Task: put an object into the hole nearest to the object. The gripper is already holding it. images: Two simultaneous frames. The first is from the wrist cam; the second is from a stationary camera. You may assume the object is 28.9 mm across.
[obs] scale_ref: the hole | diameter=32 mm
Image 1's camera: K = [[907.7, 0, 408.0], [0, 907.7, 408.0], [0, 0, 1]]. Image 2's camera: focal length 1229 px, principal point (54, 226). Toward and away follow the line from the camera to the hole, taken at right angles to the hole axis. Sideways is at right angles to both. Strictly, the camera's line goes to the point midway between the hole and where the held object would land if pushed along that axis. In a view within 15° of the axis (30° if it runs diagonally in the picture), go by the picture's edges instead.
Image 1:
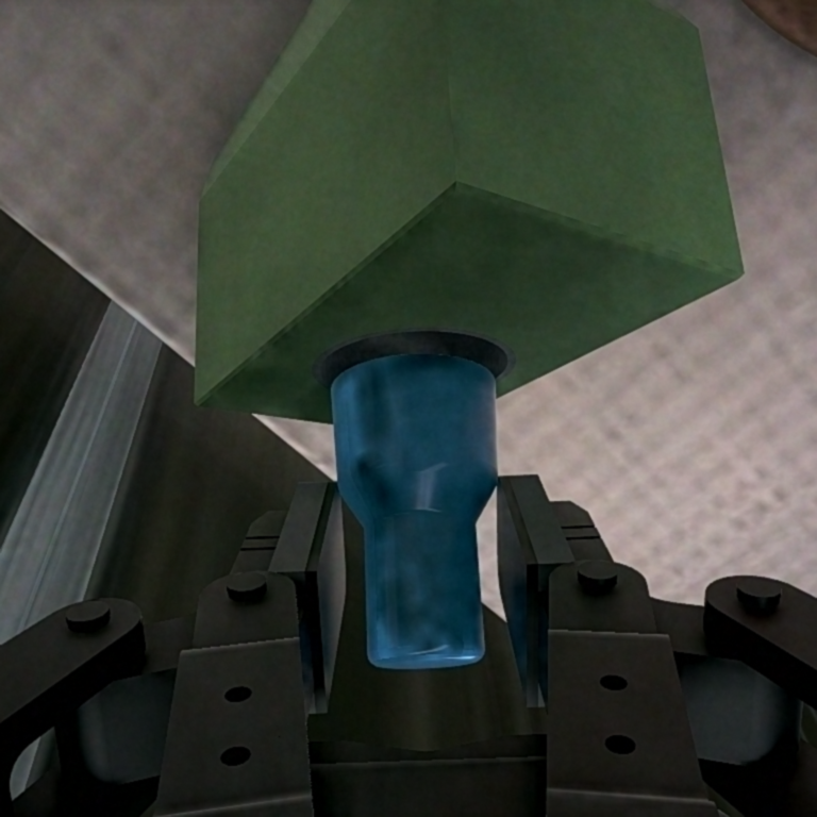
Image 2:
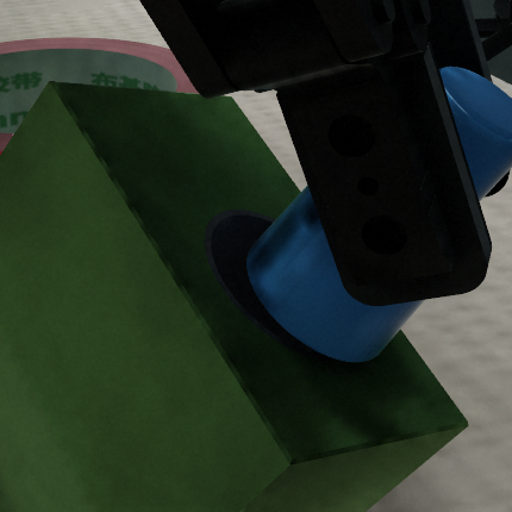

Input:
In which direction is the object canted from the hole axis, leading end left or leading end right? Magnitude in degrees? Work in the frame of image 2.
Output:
right, 2°

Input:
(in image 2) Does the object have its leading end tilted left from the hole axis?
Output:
no
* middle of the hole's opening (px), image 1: (414, 368)
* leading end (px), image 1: (413, 387)
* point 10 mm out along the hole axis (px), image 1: (417, 424)
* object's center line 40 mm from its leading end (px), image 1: (424, 617)
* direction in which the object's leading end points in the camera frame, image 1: [-0.04, -0.93, 0.36]
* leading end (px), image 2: (315, 298)
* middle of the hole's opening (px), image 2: (286, 282)
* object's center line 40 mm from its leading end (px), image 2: (459, 135)
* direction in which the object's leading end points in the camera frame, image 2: [-0.45, 0.68, 0.58]
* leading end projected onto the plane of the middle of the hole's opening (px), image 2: (311, 302)
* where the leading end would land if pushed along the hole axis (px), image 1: (412, 380)
